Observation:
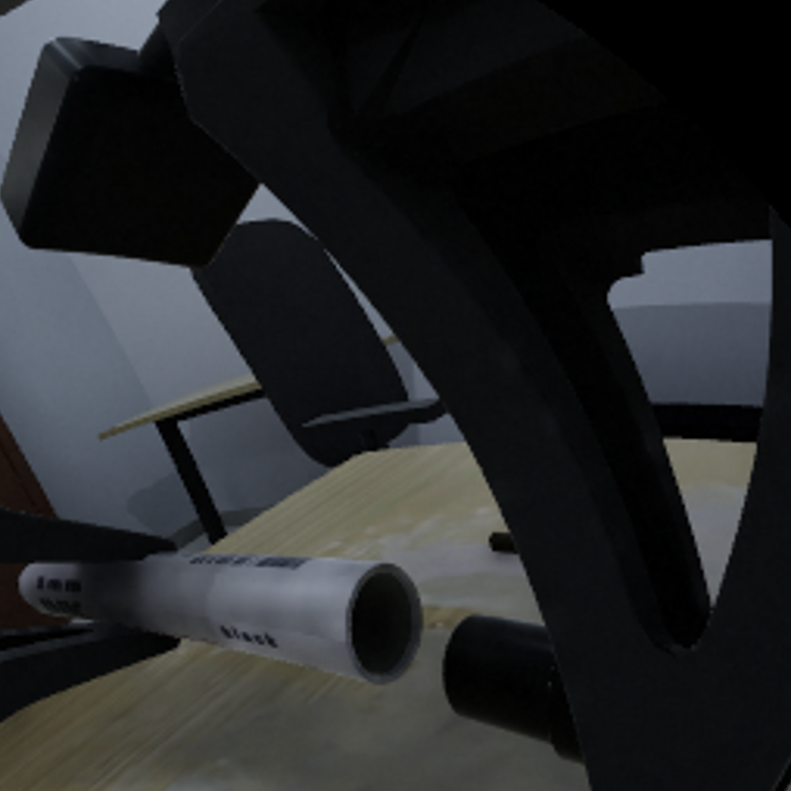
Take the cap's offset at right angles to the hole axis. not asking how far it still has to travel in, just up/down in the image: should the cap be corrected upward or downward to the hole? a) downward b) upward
b
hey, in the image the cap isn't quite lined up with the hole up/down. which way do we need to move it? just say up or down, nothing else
up
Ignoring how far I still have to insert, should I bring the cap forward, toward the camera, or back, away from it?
I should bring it forward.
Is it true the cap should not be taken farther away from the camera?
Yes
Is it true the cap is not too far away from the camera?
No
